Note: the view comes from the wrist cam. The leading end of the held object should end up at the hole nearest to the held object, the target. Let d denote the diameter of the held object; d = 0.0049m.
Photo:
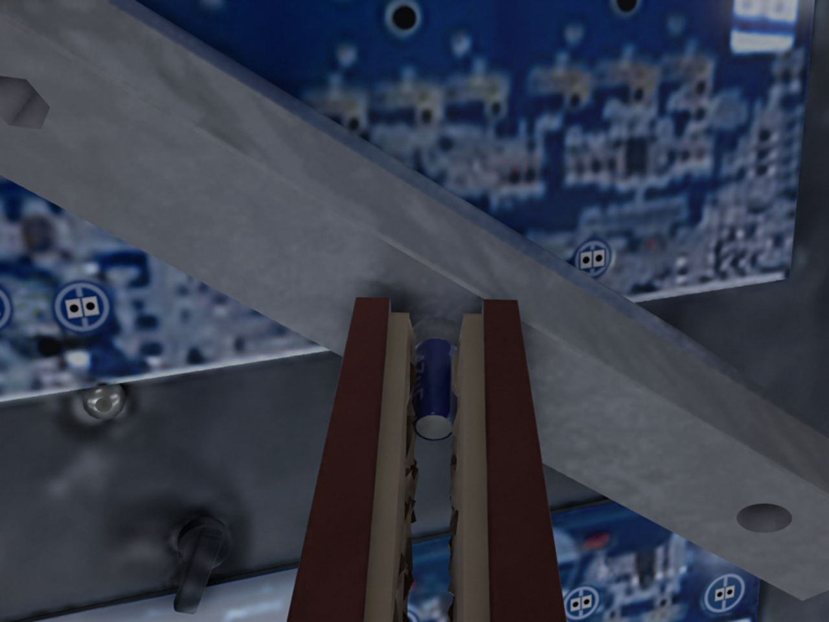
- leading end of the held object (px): [436, 351]
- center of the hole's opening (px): [440, 338]
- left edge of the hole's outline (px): [411, 332]
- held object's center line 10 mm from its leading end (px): [434, 420]
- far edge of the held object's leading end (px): [433, 367]
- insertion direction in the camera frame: [0.16, -0.71, 0.69]
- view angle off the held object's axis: 45°
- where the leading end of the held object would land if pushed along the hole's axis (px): [438, 338]
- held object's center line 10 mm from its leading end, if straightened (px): [421, 423]

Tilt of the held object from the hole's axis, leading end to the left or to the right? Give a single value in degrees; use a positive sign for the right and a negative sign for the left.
-7

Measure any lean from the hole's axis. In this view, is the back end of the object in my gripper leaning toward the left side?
No

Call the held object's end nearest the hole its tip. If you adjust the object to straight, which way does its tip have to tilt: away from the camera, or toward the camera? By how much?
Toward the camera, 5 degrees

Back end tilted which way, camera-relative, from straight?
Toward the camera.

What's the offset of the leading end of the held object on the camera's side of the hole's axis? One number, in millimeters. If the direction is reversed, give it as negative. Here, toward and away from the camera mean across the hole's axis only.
0
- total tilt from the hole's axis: 8°
